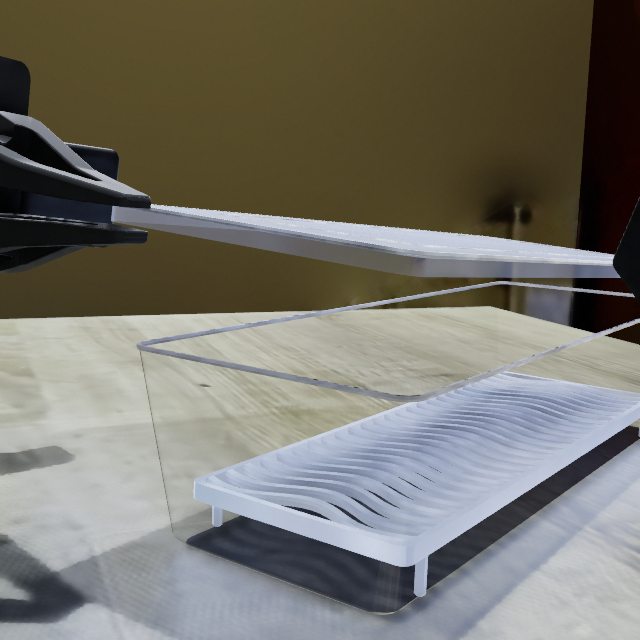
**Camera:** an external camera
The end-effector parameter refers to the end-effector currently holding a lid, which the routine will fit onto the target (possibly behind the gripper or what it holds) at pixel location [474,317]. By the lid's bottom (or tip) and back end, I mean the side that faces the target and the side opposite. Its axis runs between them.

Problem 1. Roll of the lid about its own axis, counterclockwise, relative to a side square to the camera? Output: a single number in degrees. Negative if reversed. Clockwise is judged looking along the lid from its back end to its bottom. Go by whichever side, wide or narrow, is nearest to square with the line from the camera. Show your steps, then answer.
Across its bottom, its midline runs from [354, 237] to [602, 278]
Square to the camera, that would run from [333, 237] to [607, 275]
So it's rolled about 26° clockwise
Answer: -26
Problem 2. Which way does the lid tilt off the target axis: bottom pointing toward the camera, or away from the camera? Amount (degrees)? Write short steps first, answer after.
If it were straight, the lid would be seen about 86° from end-on
It's seen about 87° from end-on
Its back end leans 87 - 86 = 1° away from the camera, so its bottom points toward the camera
Answer: toward, 1°
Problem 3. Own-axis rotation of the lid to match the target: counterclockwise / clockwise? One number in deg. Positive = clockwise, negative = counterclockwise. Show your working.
Across its bottom, its midline runs from [354, 237] to [602, 278]
Matched to the target, that would run from [355, 237] to [601, 278]
So it's rolled about 1° counterclockwise
Answer: 1
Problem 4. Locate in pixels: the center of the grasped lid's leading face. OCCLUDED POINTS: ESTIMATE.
[467, 256]
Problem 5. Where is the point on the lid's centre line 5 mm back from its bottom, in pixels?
[469, 243]
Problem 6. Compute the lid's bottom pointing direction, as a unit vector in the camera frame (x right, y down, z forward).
[-0.13, 0.98, 0.14]
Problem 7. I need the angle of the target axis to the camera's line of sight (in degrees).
82°
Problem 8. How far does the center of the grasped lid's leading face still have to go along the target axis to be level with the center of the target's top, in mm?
24.6 mm
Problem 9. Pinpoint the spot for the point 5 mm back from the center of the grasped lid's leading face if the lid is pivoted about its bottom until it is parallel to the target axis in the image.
[468, 243]
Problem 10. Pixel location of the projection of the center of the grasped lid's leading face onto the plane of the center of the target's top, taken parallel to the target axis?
[463, 316]
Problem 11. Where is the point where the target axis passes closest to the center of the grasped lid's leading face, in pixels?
[478, 256]
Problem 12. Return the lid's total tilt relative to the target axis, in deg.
6°
